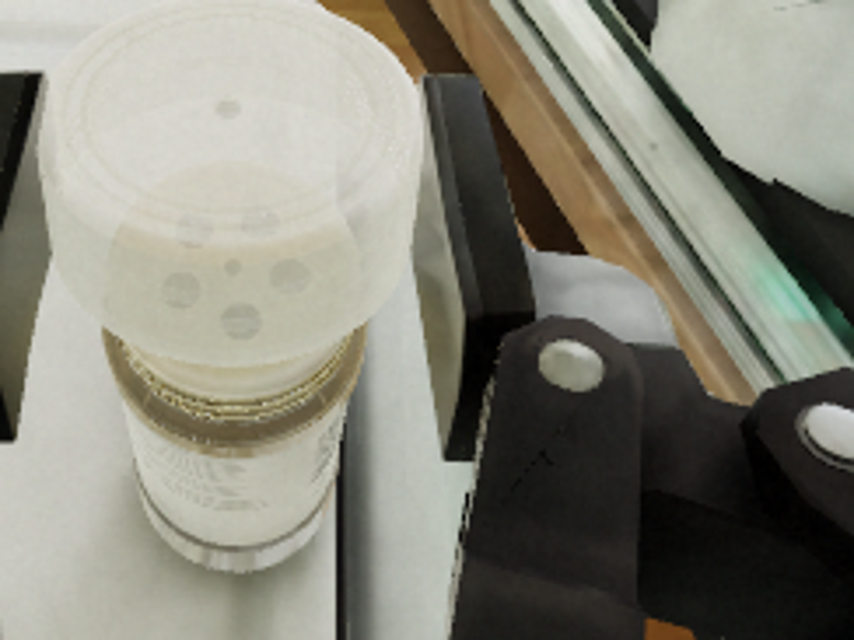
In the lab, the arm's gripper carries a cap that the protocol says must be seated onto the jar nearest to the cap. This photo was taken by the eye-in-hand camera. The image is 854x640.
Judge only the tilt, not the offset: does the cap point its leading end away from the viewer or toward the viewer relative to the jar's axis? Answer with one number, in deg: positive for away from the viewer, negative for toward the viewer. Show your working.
Leading end at (229, 215)
10 mm back along its center line: (228, 157)
If it were straight, that would be at (228, 173)
The difference has a component of 17.9 px away from the viewer
At about 7.44 px/mm, that's 17.9 / 7.44 = 2.4 mm
Its tail end leans asin(2.4 / 10) = 14° that way, so its leading end points toward the viewer
=> -14
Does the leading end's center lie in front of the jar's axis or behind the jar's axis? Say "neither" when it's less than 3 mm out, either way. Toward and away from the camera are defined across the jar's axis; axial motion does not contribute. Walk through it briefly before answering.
Leading end at (229, 215), jar at (233, 266)
Gap along the axis ≈ 38.3 mm
Pushed straight on, it lands at (231, 340)
Its miss has a component of 74.0 px toward the viewer
Scale that way ≈ 6.14 px/mm
Offset = 74.0 / 6.14 = 12.1 mm
=> In front
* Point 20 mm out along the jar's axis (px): (232, 202)
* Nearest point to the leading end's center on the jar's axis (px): (231, 132)
